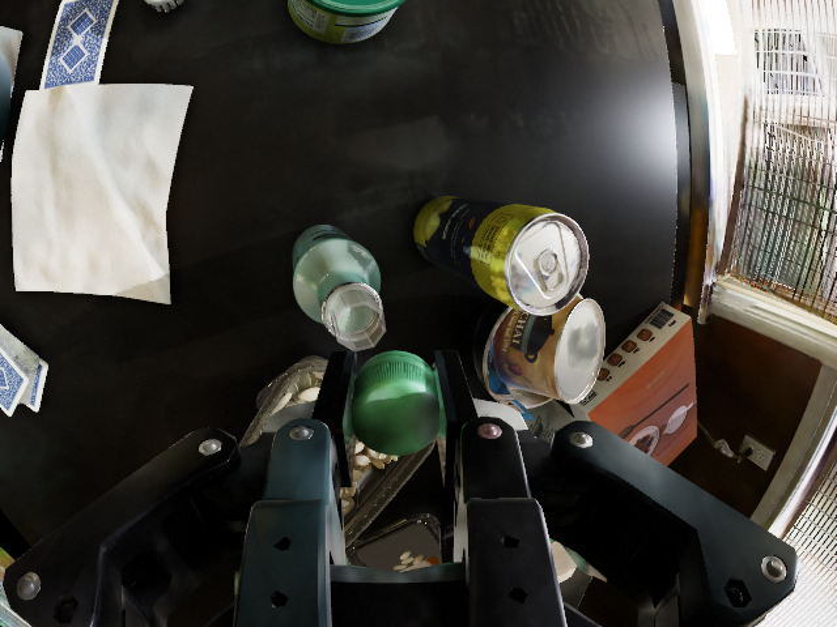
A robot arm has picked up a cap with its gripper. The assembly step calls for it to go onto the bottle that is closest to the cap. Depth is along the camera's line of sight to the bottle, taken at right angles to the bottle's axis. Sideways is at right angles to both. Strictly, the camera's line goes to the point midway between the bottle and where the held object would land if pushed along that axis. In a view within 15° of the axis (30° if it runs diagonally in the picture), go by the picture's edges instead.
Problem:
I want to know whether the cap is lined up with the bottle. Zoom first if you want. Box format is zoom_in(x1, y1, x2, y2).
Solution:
zoom_in(300, 250, 510, 460)
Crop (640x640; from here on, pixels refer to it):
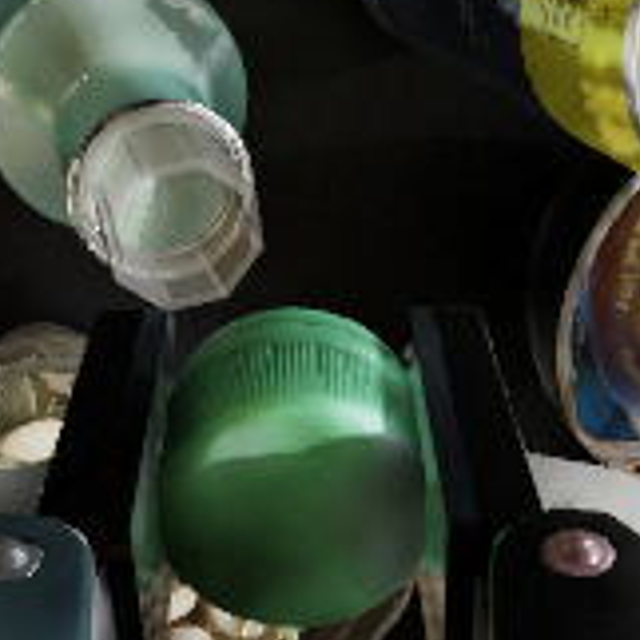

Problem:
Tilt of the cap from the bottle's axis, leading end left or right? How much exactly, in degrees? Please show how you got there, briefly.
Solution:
Leading end at [294, 417]
10 mm back along its center line: [293, 471]
If it were straight, that would be at [323, 468]
The difference has a component of 27.7 px left
At about 10.64 px/mm, that's 27.7 / 10.64 = 2.6 mm
Its tail end leans asin(2.6 / 10) = 15° that way, so its leading end points right
Final answer: Right, 15 degrees

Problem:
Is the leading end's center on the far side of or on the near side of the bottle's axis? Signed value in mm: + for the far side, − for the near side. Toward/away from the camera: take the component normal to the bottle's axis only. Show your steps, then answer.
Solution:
Leading end at [294, 417], bottle at [185, 235]
Gap along the axis ≈ 35.9 mm
Pushed straight on, it lands at [217, 281]
Its miss has a component of 55.2 px to the far side
Scale that way ≈ 7.17 px/mm
Offset = 55.2 / 7.17 = 7.7 mm
Final answer: +7.7
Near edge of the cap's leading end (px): [241, 316]
